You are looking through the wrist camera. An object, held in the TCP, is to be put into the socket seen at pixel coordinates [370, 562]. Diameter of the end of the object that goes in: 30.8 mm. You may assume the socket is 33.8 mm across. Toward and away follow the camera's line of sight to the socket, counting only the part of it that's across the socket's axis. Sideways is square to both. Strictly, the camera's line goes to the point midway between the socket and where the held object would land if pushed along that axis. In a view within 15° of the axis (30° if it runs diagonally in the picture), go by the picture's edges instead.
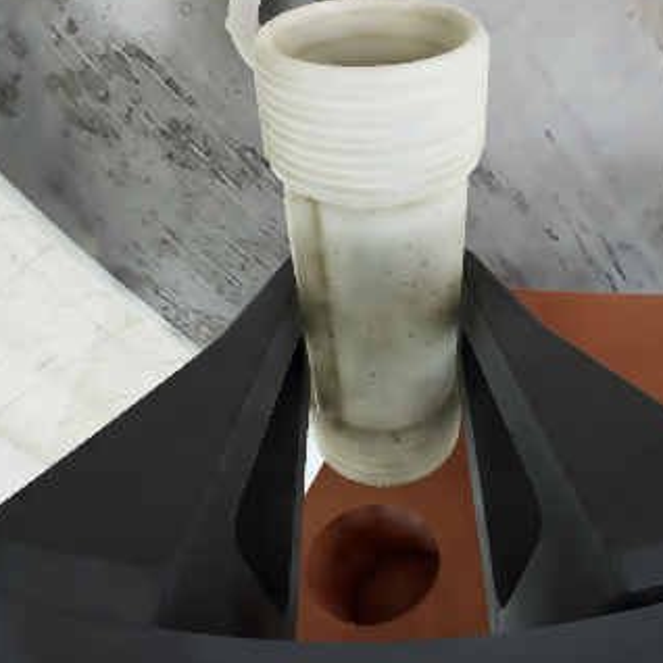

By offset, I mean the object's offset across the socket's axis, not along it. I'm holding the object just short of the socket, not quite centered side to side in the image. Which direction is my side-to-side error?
Rightward.

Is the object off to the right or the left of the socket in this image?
The right

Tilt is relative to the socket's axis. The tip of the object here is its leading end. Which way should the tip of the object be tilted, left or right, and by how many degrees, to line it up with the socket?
Right, 13 degrees

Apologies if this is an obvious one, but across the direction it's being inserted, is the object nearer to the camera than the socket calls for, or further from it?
further

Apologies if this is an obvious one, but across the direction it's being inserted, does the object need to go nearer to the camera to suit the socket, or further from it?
nearer

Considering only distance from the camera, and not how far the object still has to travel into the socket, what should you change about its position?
Move it closer to the camera

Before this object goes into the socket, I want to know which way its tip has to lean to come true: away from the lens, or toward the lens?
Toward the lens

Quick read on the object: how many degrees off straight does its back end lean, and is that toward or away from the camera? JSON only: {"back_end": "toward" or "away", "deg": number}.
{"back_end": "toward", "deg": 8}
